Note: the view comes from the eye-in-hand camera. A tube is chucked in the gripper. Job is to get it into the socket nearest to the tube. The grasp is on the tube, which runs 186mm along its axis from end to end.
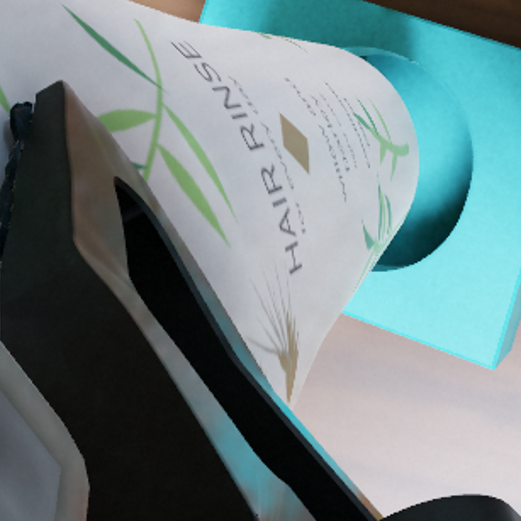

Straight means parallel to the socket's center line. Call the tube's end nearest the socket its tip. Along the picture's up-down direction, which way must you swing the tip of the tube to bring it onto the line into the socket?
Downward
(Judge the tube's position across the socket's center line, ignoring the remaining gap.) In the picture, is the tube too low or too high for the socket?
It's too low in the picture.
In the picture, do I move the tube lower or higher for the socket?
Move it higher in the picture.
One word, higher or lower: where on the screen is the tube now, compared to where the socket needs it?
lower
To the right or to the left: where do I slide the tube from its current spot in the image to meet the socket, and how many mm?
To the right, 7 mm
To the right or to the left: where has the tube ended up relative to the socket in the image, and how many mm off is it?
To the left, 7 mm
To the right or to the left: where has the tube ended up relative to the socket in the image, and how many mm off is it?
To the left, 7 mm
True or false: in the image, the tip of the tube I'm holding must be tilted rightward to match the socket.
True
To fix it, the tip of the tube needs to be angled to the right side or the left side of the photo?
It needs to be angled to the right side.
